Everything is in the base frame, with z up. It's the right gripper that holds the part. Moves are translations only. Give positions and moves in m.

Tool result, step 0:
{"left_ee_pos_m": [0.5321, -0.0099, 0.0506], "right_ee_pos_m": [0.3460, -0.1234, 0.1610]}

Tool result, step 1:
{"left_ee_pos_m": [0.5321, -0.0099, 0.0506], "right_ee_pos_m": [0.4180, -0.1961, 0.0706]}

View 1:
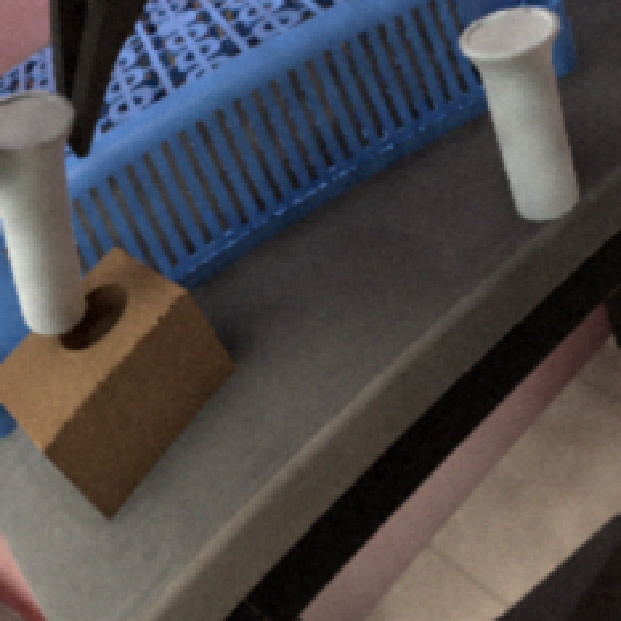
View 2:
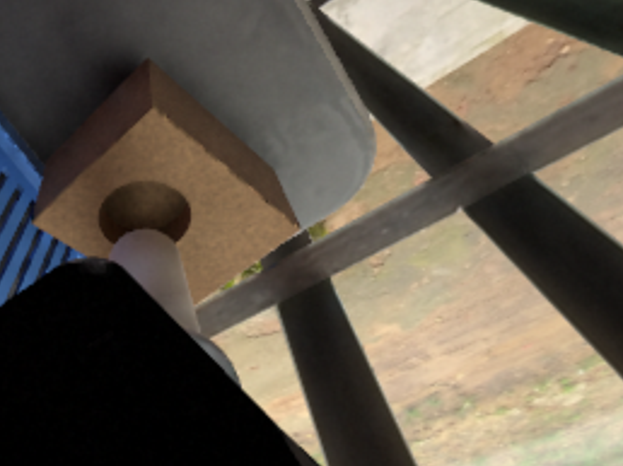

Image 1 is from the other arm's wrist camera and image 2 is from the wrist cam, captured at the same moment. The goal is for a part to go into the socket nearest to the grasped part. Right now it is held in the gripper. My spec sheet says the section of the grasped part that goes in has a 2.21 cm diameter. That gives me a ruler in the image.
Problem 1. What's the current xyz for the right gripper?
[0.4180, -0.1961, 0.0706]
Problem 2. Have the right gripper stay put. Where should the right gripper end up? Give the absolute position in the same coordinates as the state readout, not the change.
[0.4180, -0.1961, 0.0706]
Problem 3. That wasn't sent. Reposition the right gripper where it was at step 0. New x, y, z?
[0.3460, -0.1234, 0.1610]
